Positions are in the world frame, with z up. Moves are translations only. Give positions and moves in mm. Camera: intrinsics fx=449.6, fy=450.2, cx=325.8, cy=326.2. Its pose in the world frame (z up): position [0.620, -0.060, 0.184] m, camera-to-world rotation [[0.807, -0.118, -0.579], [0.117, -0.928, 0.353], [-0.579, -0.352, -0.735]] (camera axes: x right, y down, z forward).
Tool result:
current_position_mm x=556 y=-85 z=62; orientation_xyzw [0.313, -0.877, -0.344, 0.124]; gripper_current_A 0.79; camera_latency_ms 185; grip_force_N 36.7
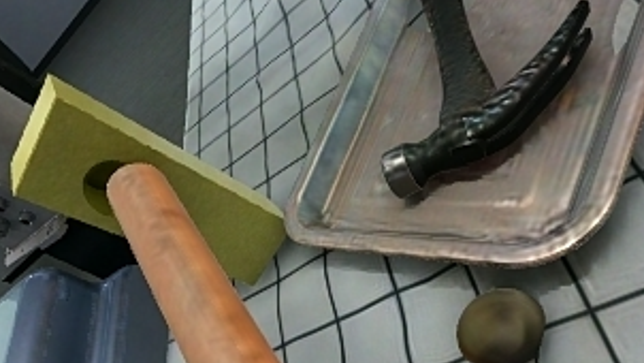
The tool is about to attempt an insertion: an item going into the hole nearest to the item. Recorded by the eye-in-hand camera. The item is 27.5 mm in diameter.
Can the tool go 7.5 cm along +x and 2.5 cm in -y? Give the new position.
x=631 y=-110 z=62
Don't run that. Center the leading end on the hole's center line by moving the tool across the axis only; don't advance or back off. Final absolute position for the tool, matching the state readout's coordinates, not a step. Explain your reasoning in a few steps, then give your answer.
Now at x=556 y=-85 z=62
Move by x=-8 y=-7 z=1
x: 556 - 8 = 548
y: -85 - 7 = -92
z: 62 + 1 = 63
Answer: x=548 y=-92 z=63
